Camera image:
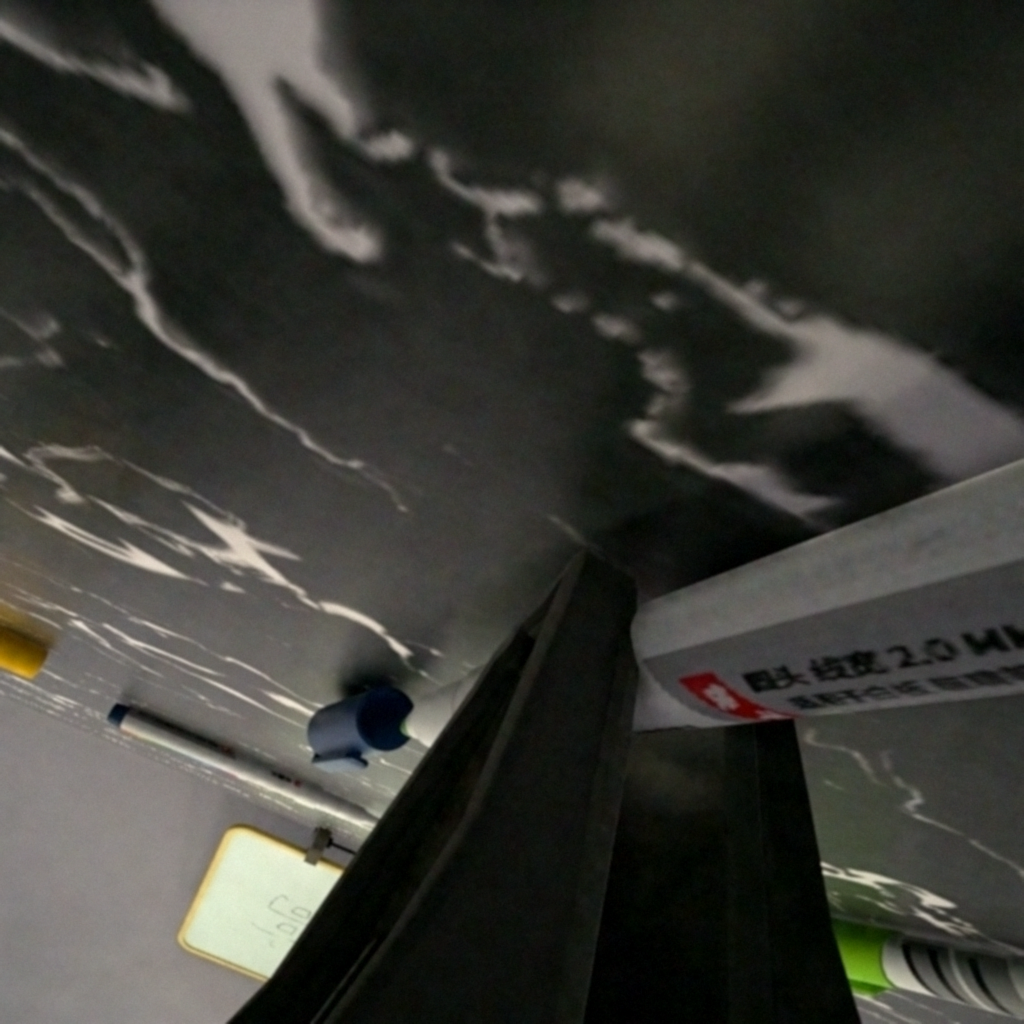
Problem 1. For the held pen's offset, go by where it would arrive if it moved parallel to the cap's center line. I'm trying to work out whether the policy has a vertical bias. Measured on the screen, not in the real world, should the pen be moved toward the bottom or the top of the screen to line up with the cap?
Top
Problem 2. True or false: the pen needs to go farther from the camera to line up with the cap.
True
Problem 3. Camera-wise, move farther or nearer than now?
Farther
